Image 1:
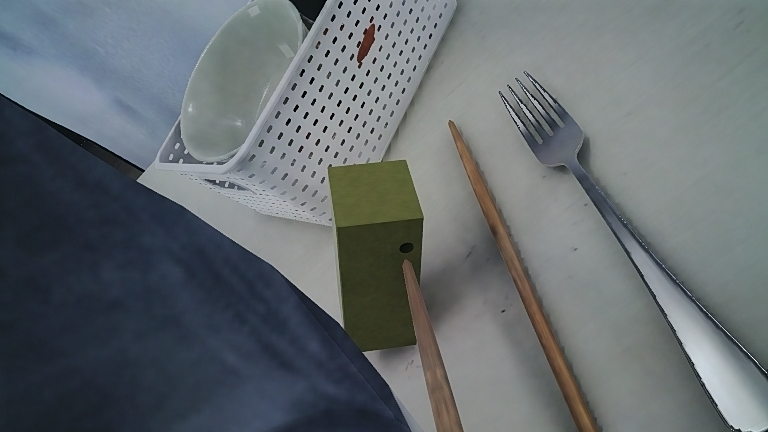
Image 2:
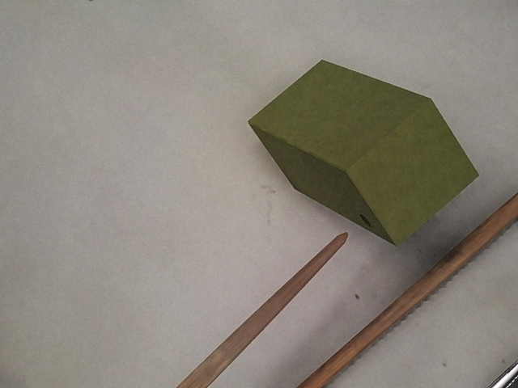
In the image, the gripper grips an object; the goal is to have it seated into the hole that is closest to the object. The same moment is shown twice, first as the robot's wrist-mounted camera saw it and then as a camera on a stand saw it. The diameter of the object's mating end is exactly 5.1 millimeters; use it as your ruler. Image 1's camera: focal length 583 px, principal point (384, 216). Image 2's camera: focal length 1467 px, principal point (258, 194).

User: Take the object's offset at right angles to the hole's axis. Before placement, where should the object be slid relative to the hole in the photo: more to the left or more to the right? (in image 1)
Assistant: It should be slid more to the right.
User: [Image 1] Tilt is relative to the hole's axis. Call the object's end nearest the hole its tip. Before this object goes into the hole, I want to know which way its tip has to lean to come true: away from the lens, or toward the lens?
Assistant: Toward the lens
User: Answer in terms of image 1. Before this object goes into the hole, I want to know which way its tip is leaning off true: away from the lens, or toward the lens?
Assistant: Away from the lens
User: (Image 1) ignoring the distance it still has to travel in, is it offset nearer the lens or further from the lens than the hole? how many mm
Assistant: nearer the lens, 1.8 mm
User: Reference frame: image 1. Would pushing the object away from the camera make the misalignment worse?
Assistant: No
